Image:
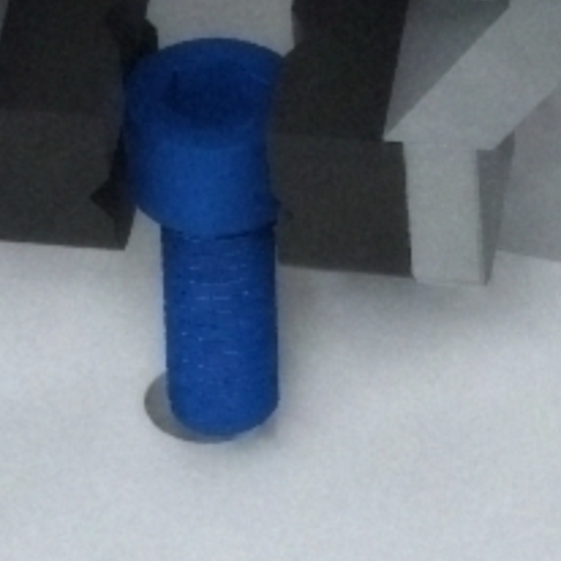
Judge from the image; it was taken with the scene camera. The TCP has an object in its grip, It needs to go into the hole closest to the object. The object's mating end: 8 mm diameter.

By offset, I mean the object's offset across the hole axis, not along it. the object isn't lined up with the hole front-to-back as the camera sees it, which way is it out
forward, toward the camera
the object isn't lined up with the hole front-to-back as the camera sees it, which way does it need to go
back, away from the camera
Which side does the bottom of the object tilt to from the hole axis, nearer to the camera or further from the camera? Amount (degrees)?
0 deg
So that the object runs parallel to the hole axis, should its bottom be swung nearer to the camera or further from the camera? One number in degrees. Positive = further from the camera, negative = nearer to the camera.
0
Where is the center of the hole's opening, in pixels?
(208, 399)
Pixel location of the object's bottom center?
(223, 398)
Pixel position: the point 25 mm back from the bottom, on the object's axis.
(214, 128)
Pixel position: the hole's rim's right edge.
(271, 399)
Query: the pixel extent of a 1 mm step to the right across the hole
13.9
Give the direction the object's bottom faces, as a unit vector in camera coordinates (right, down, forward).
[0.03, 0.74, 0.67]
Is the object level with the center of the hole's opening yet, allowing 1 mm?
no
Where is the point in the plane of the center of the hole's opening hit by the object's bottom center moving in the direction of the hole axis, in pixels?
(223, 427)
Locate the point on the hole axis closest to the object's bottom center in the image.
(207, 370)
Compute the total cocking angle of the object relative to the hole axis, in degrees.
1 deg
